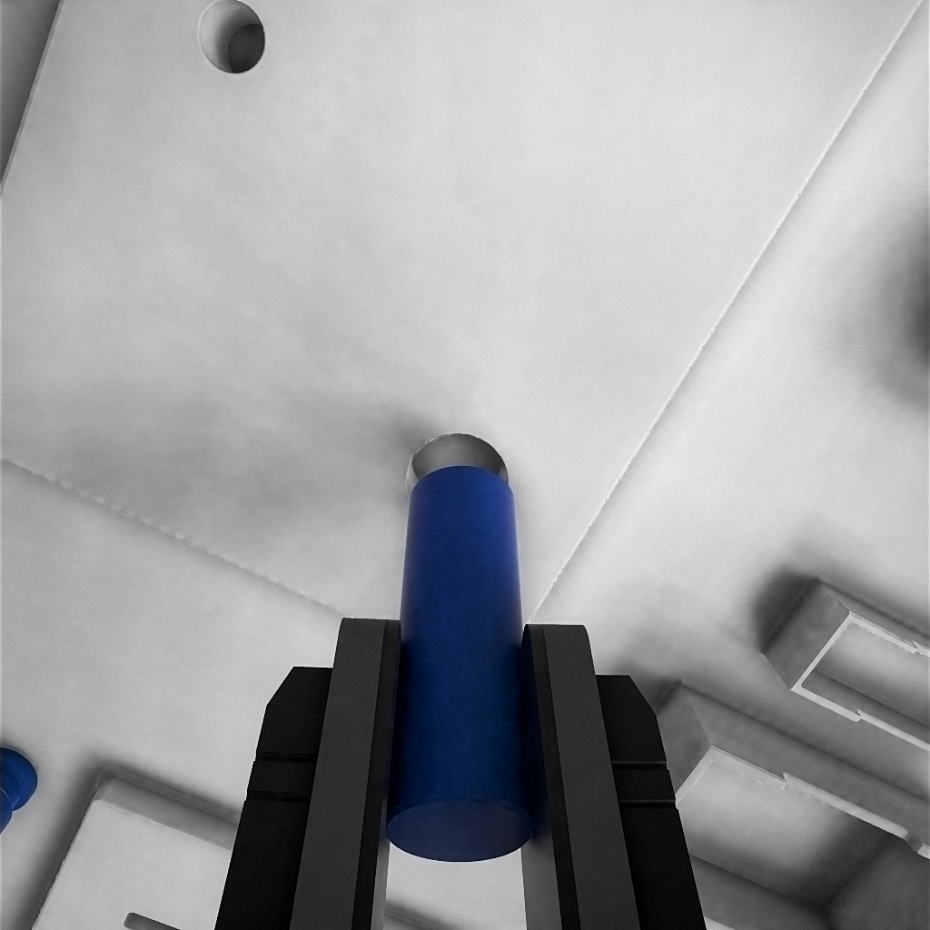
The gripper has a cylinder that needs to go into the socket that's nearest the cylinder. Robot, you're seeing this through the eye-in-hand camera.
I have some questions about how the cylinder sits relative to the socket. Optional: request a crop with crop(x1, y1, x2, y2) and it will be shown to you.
crop(210, 350, 750, 890)
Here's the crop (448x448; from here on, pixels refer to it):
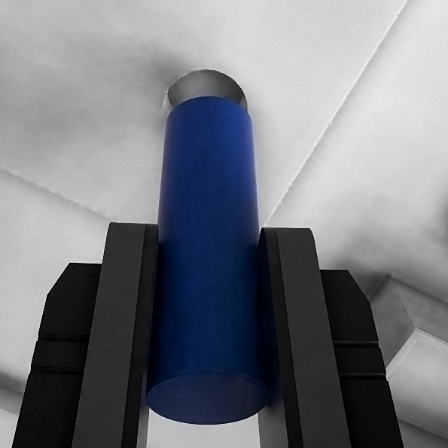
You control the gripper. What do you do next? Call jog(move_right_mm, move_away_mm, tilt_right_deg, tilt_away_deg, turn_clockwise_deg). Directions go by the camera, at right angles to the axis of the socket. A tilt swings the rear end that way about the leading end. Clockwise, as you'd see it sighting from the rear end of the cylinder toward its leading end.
jog(-0.7, 0.6, 1, -23, 0)
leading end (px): [209, 126]
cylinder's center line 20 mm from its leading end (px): [208, 214]
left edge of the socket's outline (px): [162, 110]
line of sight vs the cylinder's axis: 45°
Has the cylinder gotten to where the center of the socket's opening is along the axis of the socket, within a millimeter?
no
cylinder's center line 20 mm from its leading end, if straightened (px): [210, 173]
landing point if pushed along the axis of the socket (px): [208, 107]
